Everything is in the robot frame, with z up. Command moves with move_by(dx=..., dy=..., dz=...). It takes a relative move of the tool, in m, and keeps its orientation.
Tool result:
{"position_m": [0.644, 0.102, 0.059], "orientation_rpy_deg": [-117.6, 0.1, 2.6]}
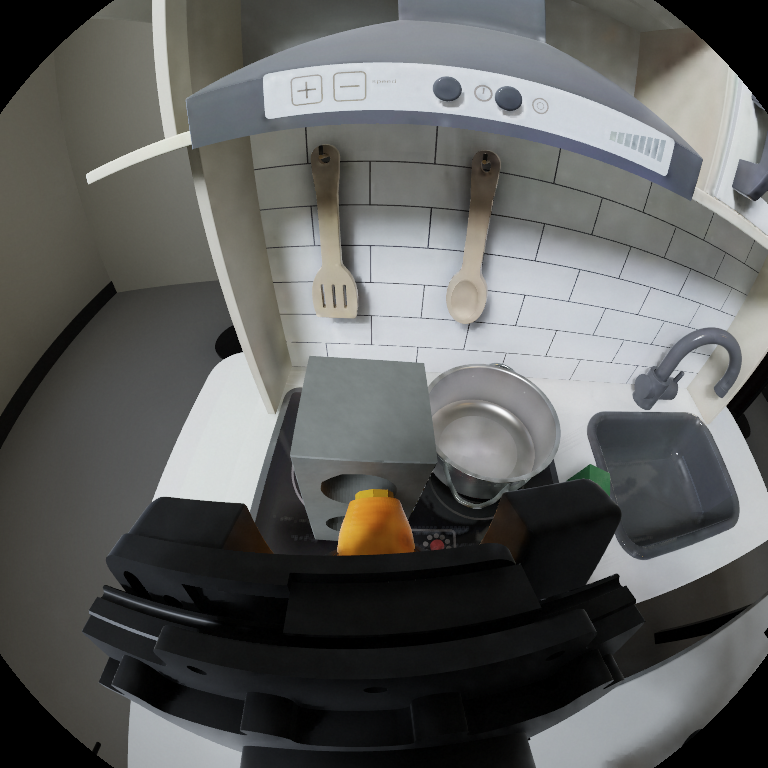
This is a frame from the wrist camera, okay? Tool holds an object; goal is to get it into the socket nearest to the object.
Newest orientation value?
[-117.6, 0.1, 2.6]

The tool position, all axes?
[0.644, 0.102, 0.059]
